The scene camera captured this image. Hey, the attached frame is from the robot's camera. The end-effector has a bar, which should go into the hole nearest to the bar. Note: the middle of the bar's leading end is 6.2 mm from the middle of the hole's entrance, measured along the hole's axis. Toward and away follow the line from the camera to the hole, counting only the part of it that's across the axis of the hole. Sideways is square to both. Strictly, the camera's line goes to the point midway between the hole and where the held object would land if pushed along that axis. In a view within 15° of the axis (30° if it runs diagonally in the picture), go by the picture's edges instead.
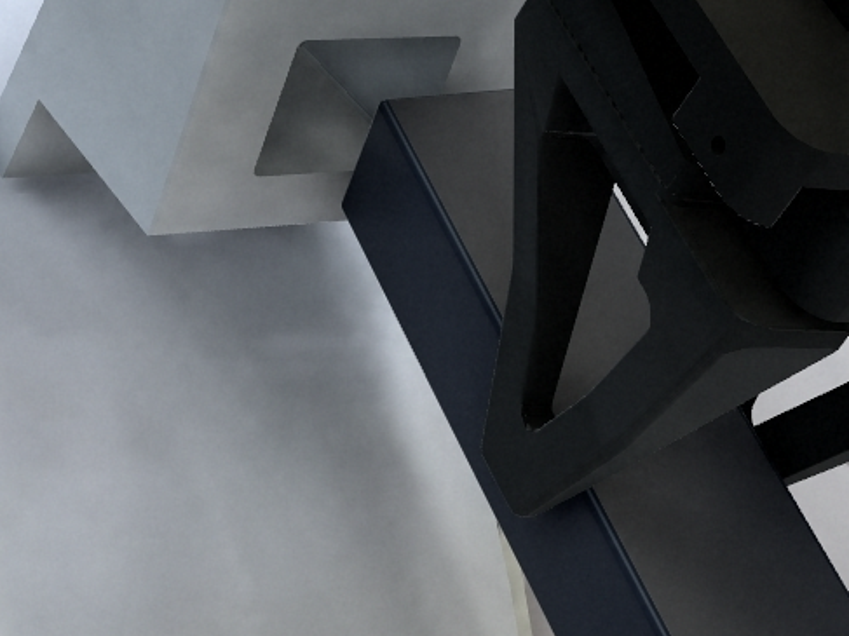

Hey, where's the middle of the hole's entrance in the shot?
(358, 106)

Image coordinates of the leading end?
(444, 143)

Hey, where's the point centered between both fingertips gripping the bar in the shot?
(596, 485)

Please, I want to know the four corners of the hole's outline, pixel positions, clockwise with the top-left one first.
(299, 40), (463, 35), (412, 167), (251, 177)

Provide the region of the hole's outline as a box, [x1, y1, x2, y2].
[251, 35, 463, 177]

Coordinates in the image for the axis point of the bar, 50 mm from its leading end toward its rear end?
(560, 358)

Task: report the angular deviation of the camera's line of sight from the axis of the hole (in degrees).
49 degrees

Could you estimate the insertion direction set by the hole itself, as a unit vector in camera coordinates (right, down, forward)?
[-0.47, -0.60, 0.64]

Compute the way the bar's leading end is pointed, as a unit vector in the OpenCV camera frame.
[-0.32, -0.74, 0.59]

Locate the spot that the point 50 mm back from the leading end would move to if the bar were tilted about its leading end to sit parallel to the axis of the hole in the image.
(609, 315)

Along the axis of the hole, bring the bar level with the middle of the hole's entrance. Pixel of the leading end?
(425, 124)

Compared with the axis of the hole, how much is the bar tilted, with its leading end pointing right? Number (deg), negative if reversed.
12

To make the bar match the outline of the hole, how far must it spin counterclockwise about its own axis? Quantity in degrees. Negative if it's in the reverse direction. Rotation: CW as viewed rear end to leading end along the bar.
-9

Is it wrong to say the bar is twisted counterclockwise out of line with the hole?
No

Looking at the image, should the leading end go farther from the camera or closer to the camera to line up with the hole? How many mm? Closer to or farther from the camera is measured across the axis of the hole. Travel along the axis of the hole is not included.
Closer, 16.1 mm

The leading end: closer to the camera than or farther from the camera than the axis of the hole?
Farther

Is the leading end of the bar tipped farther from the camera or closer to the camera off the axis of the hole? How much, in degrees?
Closer, 1 degree

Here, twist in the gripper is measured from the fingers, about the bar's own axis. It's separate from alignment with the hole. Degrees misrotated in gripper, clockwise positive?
-11°

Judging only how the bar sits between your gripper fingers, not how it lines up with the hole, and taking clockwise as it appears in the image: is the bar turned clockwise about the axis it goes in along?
No

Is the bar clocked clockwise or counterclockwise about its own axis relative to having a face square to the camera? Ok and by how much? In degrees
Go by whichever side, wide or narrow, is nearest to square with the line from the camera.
Clockwise, 36 degrees
